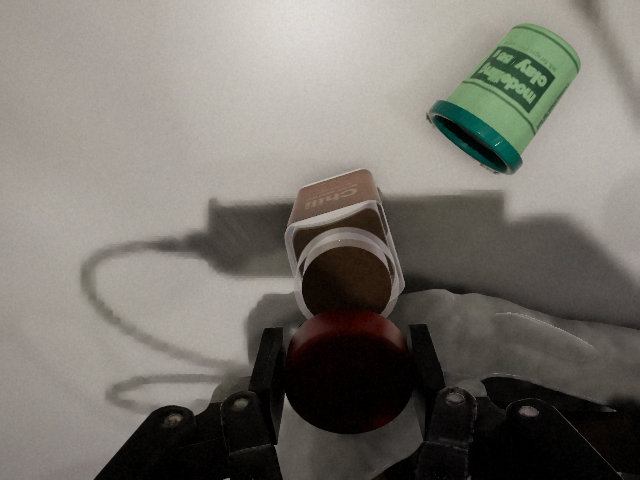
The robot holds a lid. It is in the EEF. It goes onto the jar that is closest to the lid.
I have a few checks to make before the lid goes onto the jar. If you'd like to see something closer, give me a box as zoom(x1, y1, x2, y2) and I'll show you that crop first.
zoom(130, 130, 480, 480)
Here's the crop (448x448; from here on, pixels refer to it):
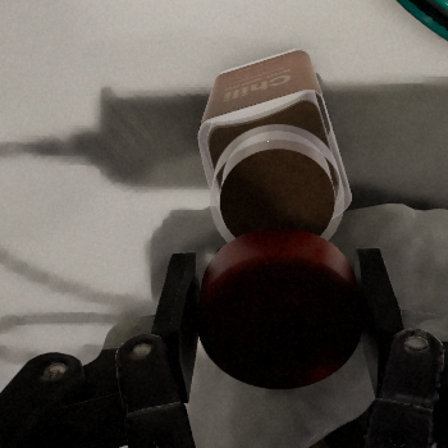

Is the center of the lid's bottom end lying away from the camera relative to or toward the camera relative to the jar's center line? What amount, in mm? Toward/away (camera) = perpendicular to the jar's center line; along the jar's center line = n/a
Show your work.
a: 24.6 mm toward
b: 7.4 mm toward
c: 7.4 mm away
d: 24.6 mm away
Leading end at (278, 293), jar at (277, 203)
Gap along the axis ≈ 7.6 mm
Pushed straight on, it lands at (278, 279)
Its miss has a component of 76.6 px away from the camera
Scale that way ≈ 3.11 px/mm
Offset = 76.6 / 3.11 = 24.6 mm
Final answer: d

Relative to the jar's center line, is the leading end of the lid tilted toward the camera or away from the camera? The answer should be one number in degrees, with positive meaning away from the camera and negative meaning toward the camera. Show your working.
Leading end at (278, 293)
10 mm back along its center line: (279, 316)
If it were straight, that would be at (279, 313)
The difference has a component of 2.5 px away from the camera
At about 3.21 px/mm, that's 2.5 / 3.21 = 0.8 mm
Its tail end leans asin(0.8 / 10) = 5° that way, so its leading end points toward the camera
Final answer: -5
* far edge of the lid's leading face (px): (280, 355)
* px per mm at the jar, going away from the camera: 3.2
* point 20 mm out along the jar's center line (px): (278, 235)
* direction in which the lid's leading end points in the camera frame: [0.04, -0.39, 0.92]
